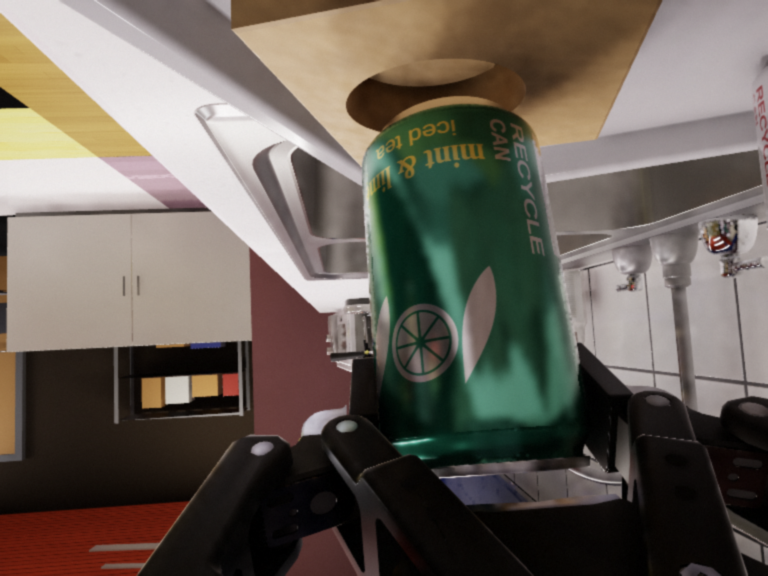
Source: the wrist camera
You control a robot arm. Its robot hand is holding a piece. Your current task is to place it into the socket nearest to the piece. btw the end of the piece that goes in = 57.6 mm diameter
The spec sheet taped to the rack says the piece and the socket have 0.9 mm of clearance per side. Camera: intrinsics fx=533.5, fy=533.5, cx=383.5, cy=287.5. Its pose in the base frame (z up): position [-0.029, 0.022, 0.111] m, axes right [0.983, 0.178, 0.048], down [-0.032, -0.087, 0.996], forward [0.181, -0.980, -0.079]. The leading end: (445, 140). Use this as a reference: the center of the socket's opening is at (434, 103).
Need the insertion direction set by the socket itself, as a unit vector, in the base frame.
[0.00, 0.00, -1.00]
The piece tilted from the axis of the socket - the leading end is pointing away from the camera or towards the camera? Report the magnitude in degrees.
14° away
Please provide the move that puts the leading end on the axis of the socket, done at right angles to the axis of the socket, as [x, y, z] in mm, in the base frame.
[-2.9, -0.8, 0.0]
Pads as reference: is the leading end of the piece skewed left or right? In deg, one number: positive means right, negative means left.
0
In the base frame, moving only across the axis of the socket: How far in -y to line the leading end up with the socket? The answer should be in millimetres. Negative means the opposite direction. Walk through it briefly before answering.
Move right ≈ -3.0 mm, along [0.95, 0.30, 0.00]
Move away from the camera ≈ -0.1 mm, along [0.30, -0.95, 0.00]
y: -3.0 × 0.3 + -0.1 × -0.95 = -0.8 mm
=> 0.8
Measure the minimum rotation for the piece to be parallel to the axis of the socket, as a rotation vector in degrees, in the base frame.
[14, 1, 0]
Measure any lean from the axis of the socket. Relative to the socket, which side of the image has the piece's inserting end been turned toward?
Left
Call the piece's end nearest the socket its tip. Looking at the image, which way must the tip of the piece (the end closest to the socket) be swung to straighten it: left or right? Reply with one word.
right
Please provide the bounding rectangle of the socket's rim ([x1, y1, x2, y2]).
[346, 58, 525, 135]
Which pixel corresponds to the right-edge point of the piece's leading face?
(517, 130)
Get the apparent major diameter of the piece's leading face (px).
144
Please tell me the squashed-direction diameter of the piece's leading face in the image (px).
81
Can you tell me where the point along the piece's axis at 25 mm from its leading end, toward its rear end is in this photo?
(454, 207)
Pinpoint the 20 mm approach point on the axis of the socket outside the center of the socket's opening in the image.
(437, 161)
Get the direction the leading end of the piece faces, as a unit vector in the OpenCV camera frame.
[-0.07, -0.95, 0.32]
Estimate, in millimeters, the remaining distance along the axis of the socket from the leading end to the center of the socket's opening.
13.0 mm
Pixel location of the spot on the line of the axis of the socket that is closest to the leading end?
(436, 141)
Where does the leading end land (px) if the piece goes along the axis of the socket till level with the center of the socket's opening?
(443, 103)
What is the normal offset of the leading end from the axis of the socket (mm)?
3.0
